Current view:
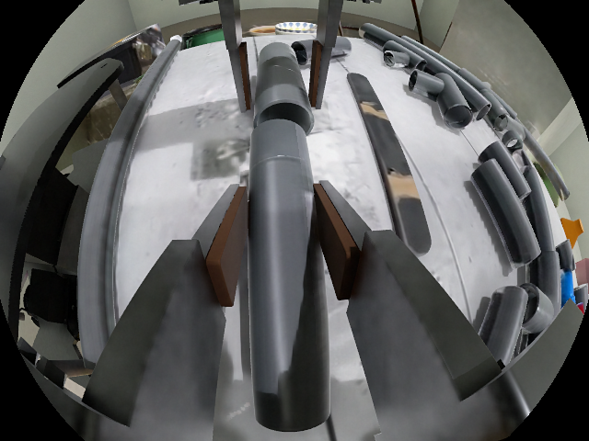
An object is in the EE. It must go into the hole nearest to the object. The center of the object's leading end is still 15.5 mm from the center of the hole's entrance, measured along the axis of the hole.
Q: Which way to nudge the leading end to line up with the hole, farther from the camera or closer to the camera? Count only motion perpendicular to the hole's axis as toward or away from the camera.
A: farther

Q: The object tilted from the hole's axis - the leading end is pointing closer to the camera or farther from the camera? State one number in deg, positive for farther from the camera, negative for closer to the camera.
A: -1
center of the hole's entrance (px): (283, 123)
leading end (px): (278, 139)
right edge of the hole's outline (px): (311, 122)
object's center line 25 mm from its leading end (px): (279, 182)
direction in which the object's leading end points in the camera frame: [-0.06, -0.92, 0.38]
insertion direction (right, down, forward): [-0.10, -0.91, 0.39]
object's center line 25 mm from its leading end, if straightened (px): (281, 181)
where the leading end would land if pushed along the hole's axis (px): (276, 120)
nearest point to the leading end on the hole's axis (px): (285, 143)
